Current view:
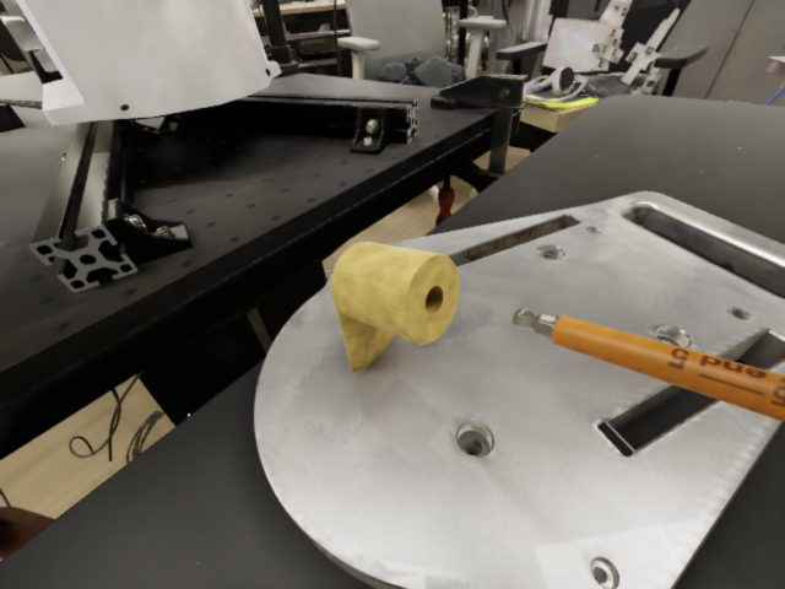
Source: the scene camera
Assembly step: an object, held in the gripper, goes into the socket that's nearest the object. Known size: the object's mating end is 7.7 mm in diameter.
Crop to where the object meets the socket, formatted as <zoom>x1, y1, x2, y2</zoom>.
<zoom>370, 210, 610, 450</zoom>
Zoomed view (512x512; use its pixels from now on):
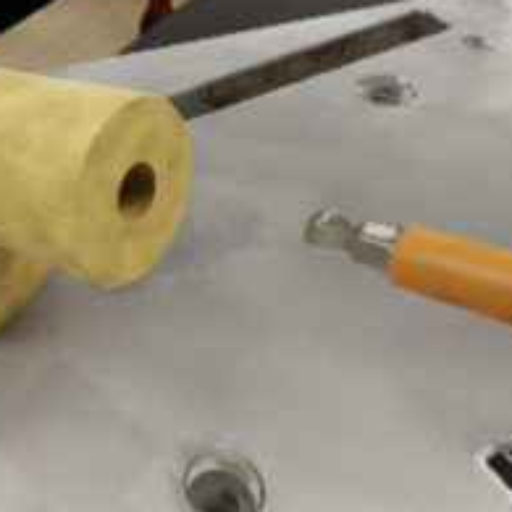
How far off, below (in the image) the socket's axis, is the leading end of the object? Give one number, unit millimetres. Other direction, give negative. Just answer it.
-1.5
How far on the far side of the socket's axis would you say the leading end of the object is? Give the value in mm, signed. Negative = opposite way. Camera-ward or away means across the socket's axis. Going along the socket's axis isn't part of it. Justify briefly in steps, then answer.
Leading end at (311, 228), socket at (137, 192)
Gap along the axis ≈ 21.5 mm
Pushed straight in, it lands at (173, 191)
Its miss has a component of 34.0 px further from the camera
Scale that way ≈ 3.77 px/mm
Offset = 34.0 / 3.77 = 9.0 mm
=> 9.0
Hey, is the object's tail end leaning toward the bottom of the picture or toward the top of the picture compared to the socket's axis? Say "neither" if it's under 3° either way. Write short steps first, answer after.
Leading end at (311, 228)
10 mm back along its center line: (388, 251)
If it were straight, that would be at (391, 249)
The difference has a component of 2.8 px toward the bottom of the picture
At about 8.26 px/mm, that's 2.8 / 8.26 = 0.3 mm
Its tail end leans asin(0.3 / 10) = 2° that way, so its leading end points toward the top of the picture
=> neither
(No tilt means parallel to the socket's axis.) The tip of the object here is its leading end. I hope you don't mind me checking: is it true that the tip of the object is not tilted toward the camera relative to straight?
Yes
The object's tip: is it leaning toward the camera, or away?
away
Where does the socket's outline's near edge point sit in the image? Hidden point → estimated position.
(119, 188)
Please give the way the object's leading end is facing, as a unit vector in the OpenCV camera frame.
[-0.66, -0.23, 0.71]
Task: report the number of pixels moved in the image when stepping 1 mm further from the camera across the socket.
4.0
